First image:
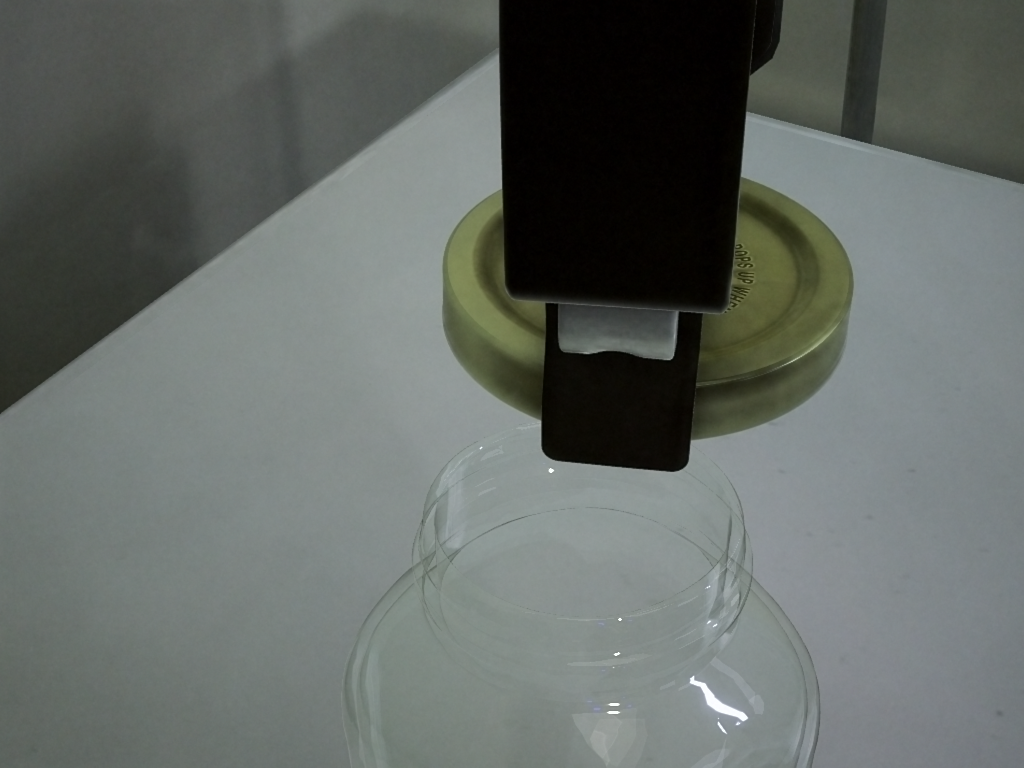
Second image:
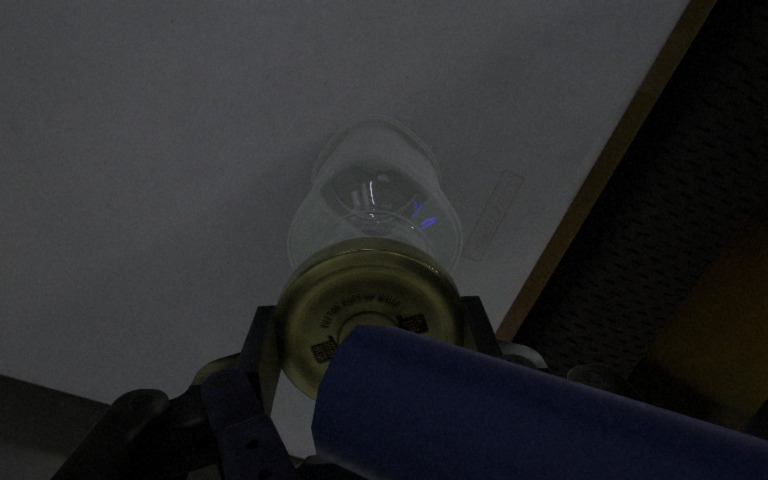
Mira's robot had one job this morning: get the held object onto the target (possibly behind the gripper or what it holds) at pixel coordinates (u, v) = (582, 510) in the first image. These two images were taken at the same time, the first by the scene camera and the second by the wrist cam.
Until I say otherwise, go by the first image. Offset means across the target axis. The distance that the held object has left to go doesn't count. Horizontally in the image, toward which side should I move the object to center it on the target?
The left.
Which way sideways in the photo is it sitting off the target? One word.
right
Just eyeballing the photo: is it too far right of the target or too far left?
It's too far right.
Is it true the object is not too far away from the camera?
Yes
